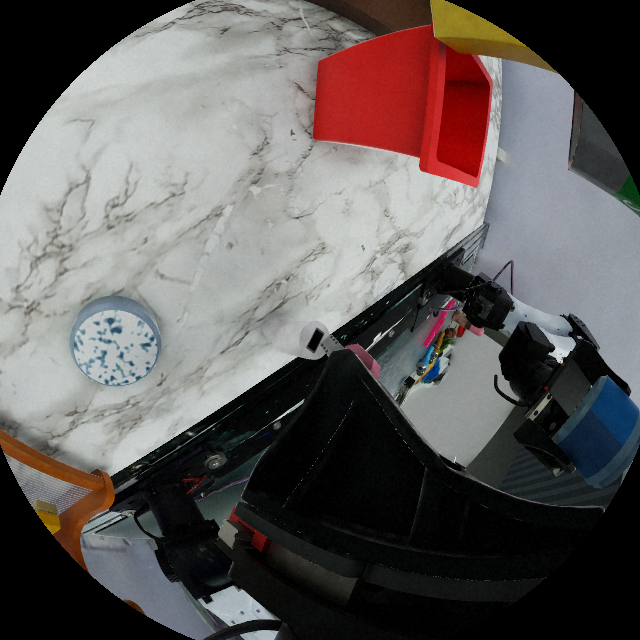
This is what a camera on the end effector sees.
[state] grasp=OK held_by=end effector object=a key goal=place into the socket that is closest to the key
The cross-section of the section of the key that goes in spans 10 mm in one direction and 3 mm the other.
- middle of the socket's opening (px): (315, 340)
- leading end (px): (325, 339)
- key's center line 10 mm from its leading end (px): (331, 346)
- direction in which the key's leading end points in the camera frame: [-0.33, -0.35, 0.88]
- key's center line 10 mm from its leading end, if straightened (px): (335, 339)
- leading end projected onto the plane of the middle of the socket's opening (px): (312, 338)

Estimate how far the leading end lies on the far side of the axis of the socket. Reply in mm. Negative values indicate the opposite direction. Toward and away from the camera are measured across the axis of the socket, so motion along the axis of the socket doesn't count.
-3

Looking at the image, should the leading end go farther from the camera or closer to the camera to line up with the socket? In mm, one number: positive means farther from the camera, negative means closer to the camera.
3

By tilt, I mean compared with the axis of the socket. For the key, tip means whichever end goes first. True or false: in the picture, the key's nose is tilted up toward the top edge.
True

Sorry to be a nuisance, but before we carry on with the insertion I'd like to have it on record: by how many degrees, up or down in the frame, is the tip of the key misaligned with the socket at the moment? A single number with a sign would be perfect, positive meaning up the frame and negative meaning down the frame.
+23°

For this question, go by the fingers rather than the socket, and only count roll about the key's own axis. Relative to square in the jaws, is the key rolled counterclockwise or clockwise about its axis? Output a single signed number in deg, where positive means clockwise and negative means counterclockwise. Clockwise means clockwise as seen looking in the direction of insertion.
1

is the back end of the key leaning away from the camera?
no

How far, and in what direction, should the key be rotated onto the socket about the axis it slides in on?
8 degrees counterclockwise

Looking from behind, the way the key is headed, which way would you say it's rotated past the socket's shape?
Clockwise.
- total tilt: 27°
